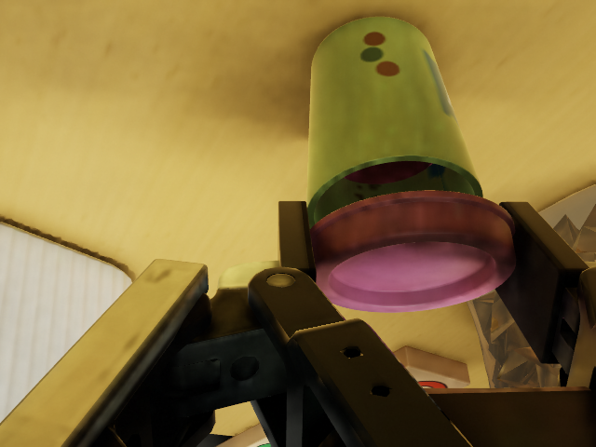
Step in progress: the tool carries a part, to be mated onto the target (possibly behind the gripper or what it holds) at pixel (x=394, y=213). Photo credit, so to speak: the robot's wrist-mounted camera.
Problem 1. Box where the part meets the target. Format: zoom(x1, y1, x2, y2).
zoom(240, 70, 590, 420)
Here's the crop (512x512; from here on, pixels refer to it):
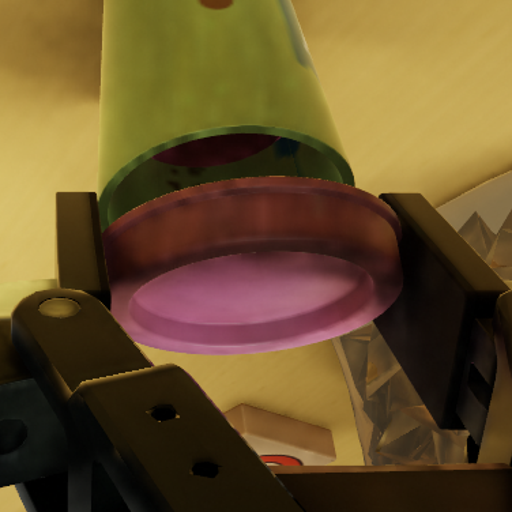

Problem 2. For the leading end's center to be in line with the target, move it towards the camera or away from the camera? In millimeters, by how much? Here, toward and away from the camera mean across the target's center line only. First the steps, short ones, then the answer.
Leading end at (243, 251), target at (224, 209)
Gap along the axis ≈ 13.1 mm
Pushed straight on, it lands at (233, 186)
Its miss has a component of 21.9 px towards the camera
Scale that way ≈ 3.39 px/mm
Offset = 21.9 / 3.39 = 6.5 mm
=> away, 6.5 mm

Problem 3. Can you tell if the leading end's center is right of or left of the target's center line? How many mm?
right, 2.0 mm

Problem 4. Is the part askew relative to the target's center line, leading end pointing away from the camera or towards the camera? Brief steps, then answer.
If it were straight, the part would be seen about 58° from end-on
It's seen about 65° from end-on
Its tail end leans 65 - 58 = 7° away from the camera, so its leading end points towards the camera
=> towards
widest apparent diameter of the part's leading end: 310 px
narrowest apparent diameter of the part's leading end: 130 px
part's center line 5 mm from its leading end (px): (246, 279)
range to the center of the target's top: 17.7 cm
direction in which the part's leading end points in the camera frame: [-0.03, -0.89, 0.46]
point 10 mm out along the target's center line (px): (232, 258)
